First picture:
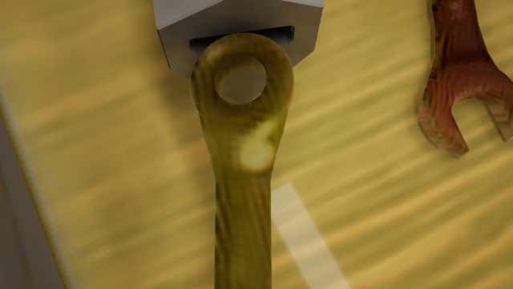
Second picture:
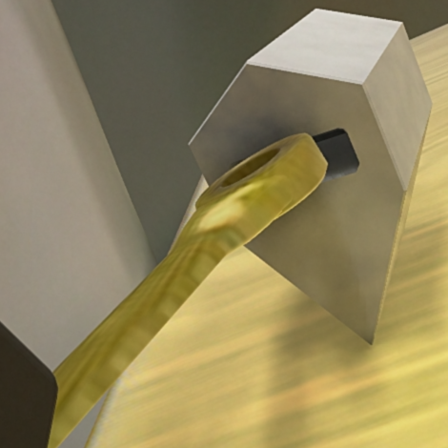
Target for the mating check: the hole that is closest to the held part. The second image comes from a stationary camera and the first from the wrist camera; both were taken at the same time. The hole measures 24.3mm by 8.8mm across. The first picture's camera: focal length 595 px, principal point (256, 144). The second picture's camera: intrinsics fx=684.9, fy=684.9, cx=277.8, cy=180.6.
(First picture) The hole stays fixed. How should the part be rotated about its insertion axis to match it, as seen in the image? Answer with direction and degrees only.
clockwise 9 degrees
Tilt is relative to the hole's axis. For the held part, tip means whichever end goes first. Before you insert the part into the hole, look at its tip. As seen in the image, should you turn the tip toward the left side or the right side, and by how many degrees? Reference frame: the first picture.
The left side, 8 degrees
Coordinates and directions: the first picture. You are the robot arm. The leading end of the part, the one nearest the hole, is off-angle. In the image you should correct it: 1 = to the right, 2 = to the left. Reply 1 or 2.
2
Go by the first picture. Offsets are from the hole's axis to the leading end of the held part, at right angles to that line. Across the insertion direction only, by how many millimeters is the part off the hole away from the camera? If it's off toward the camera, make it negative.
-2.2 mm
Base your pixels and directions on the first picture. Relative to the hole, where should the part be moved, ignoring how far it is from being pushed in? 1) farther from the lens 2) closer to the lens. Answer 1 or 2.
1
